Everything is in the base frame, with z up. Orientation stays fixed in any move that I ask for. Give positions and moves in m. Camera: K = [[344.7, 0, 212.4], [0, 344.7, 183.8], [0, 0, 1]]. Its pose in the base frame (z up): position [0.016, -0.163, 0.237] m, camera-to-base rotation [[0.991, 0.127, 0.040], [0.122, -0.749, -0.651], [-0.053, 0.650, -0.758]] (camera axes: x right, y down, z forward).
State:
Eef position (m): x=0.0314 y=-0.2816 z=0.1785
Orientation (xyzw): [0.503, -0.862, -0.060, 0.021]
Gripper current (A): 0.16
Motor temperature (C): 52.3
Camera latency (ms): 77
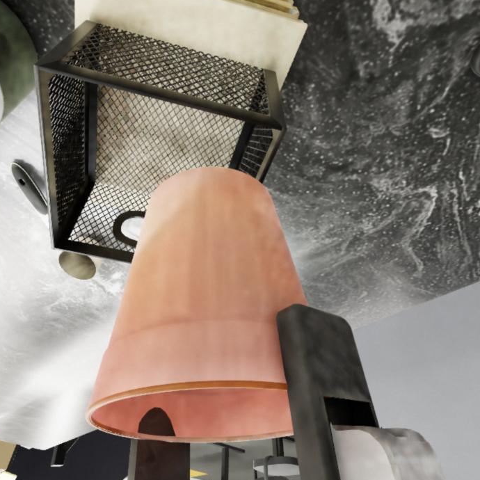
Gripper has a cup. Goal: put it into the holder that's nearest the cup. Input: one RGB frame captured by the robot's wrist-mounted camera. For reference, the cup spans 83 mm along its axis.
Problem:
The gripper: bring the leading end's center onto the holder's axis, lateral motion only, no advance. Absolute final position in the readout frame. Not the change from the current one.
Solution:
x=0.0013 y=-0.2864 z=0.1785
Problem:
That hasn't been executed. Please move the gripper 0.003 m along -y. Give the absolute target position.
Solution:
x=0.0314 y=-0.2846 z=0.1785
